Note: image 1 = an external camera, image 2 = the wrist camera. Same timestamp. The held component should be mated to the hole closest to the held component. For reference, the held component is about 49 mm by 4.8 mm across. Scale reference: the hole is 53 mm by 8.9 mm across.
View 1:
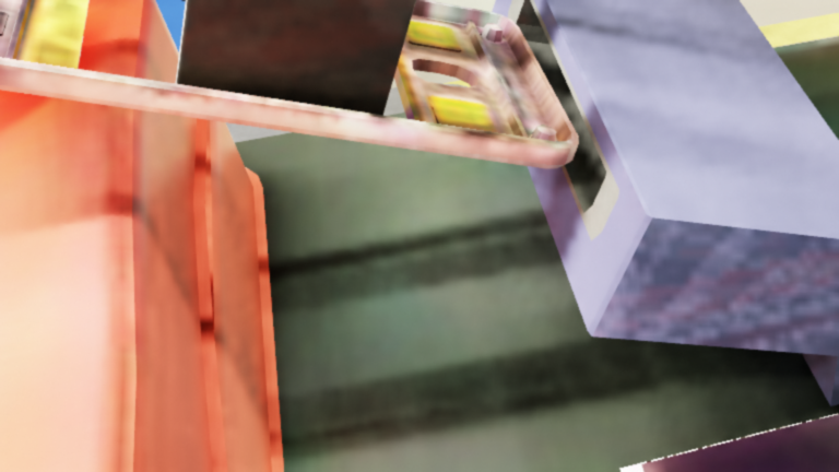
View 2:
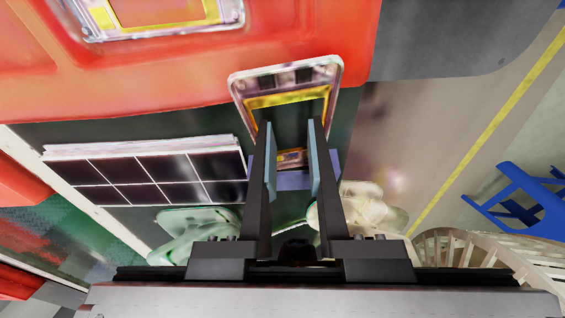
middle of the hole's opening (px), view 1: [554, 96]
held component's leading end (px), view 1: [542, 88]
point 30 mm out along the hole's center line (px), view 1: [381, 71]
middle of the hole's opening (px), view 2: [292, 166]
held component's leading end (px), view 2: [294, 165]
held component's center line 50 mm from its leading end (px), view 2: [290, 132]
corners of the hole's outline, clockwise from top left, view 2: [263, 163], [321, 159], [322, 168], [262, 172]
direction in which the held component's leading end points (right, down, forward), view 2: [0.11, 0.45, 0.89]
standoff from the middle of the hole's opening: 1 mm
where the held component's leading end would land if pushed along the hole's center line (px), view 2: [294, 165]
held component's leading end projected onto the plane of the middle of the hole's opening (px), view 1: [550, 89]
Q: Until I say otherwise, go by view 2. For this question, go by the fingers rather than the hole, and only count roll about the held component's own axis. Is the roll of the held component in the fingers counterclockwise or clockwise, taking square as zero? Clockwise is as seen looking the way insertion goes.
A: counterclockwise
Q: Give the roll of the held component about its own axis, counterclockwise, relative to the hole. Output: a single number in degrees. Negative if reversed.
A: +6
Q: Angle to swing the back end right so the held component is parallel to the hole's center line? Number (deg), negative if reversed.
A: -1
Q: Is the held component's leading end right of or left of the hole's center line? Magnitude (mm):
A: right, 2 mm
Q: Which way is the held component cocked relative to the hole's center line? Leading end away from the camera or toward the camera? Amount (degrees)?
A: away, 1 degree
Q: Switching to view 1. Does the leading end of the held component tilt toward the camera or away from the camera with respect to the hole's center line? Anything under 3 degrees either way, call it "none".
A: none
